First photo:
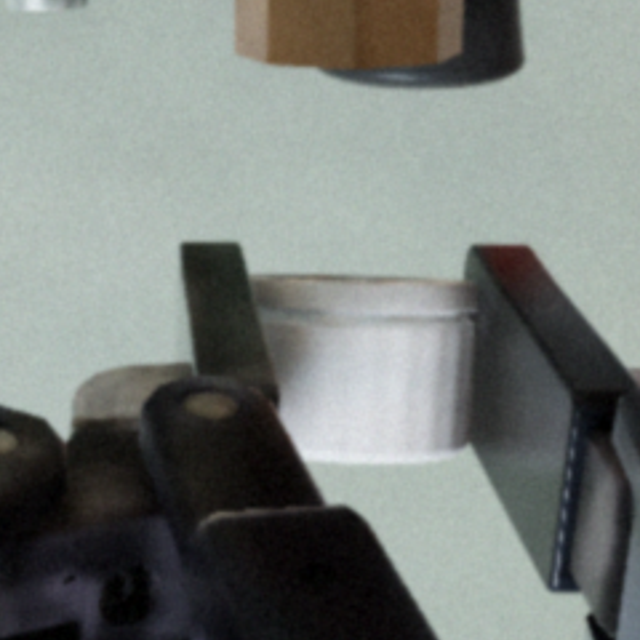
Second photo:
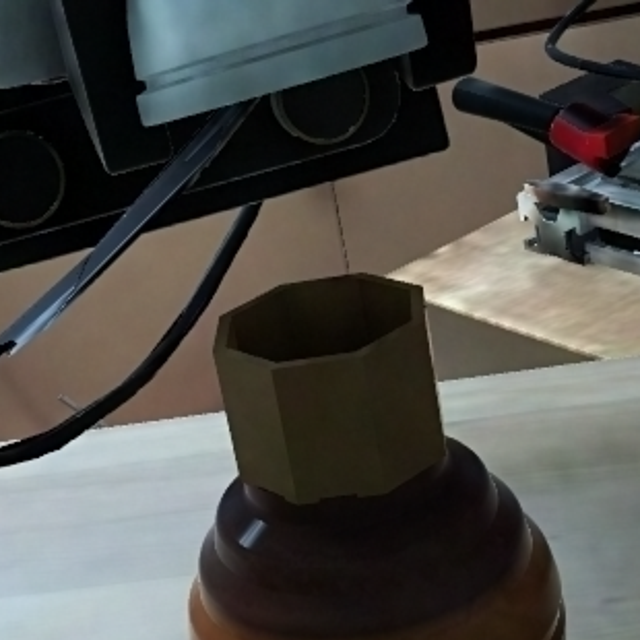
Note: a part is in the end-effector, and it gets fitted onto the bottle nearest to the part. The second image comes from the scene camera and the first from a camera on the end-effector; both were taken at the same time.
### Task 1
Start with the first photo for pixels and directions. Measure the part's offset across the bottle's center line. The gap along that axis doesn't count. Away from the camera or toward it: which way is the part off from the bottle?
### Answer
away
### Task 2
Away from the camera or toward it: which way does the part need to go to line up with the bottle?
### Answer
toward
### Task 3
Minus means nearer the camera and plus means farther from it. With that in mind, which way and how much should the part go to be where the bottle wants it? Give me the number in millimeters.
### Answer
-1.8 mm
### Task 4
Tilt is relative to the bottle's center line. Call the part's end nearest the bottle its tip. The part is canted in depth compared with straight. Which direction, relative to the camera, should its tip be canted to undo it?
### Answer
Toward the camera
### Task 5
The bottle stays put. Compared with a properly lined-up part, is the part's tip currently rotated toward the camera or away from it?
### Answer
The tip is rotated 15° away from the camera.
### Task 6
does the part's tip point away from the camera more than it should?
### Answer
yes
